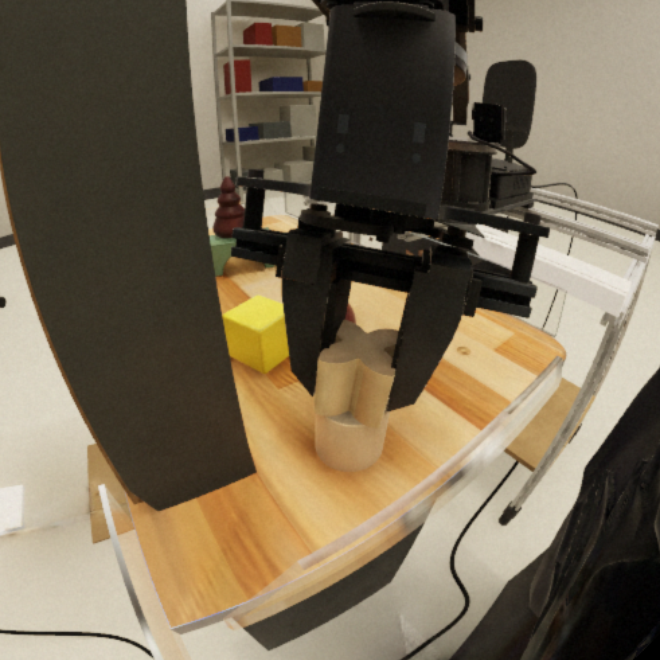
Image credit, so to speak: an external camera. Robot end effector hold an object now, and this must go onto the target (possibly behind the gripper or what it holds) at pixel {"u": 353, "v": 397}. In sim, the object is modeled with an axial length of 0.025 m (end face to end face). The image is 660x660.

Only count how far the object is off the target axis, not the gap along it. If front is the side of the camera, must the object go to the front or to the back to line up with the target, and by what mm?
To the back, 1.9 mm.
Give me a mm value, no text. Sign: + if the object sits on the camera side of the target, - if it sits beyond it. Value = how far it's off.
1.9
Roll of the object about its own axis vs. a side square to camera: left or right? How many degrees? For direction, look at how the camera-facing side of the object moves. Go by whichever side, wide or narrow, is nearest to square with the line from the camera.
4.4° left
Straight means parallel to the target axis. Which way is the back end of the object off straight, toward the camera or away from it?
Toward the camera, by 2.6°.
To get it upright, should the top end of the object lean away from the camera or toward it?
away
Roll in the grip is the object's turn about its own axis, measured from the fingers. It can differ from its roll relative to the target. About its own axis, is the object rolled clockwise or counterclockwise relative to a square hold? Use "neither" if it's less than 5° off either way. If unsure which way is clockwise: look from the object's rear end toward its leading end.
neither
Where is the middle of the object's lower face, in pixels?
(353, 397)
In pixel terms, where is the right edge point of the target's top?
(391, 399)
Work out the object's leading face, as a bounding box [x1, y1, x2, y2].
[311, 369, 389, 429]
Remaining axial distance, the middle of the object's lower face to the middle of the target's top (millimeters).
1.8 mm
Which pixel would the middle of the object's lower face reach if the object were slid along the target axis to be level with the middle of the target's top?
(352, 401)
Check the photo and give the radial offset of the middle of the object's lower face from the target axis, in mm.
1.9
